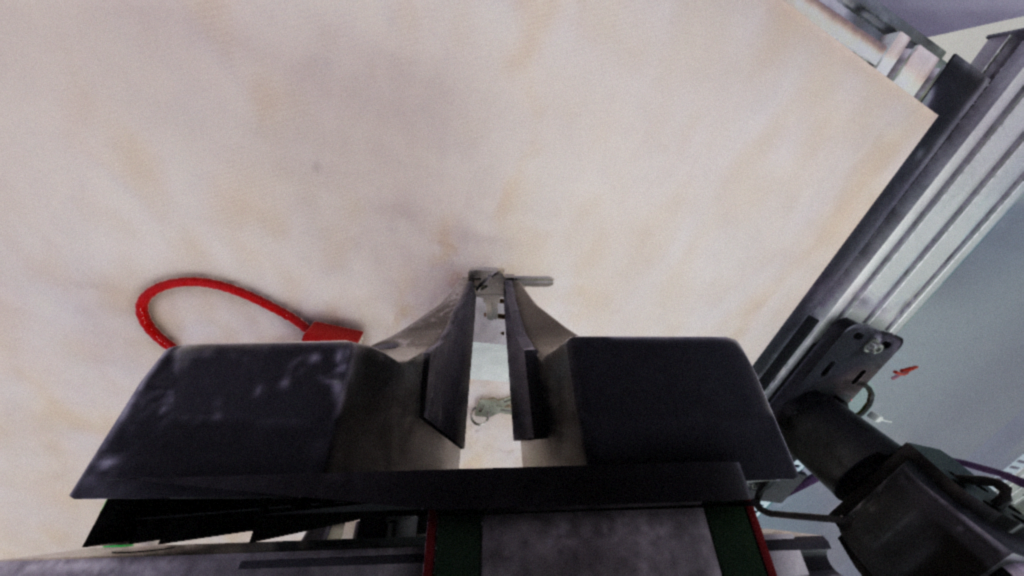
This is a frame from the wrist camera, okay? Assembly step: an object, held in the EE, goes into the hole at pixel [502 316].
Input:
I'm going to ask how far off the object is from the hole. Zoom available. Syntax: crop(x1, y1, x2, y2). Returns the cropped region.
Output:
crop(380, 220, 560, 400)
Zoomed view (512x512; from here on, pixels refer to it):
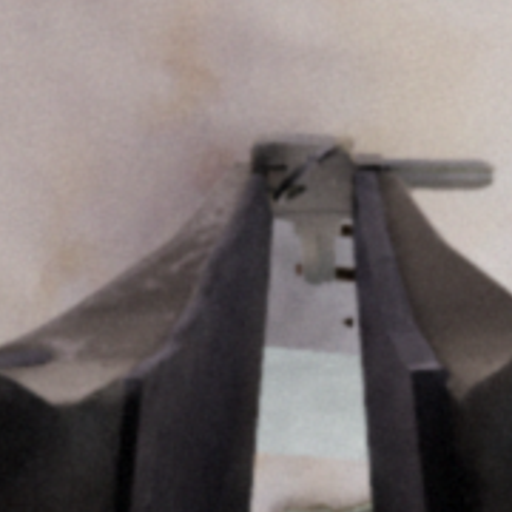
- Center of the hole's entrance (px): (348, 274)
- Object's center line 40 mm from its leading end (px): (313, 154)
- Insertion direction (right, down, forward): [-0.22, 0.65, 0.72]
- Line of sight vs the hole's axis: 39°
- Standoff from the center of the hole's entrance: 10.2 mm
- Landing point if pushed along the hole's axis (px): (310, 312)
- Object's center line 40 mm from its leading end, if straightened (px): (365, 132)

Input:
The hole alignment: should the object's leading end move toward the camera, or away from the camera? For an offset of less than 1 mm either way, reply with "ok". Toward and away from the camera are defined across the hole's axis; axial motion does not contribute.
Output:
Away

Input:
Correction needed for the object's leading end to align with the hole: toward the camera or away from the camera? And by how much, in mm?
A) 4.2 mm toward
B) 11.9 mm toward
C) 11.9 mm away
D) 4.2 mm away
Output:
C

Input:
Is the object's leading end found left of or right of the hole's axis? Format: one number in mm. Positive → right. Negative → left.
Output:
-4.8

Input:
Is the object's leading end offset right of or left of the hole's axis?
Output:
Left

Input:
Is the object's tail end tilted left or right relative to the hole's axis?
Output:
Left

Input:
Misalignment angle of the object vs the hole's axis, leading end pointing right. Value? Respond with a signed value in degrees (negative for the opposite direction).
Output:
9

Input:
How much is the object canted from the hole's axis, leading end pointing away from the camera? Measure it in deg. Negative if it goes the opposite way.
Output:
10

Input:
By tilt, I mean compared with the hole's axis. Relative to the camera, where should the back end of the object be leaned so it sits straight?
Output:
Away from the camera
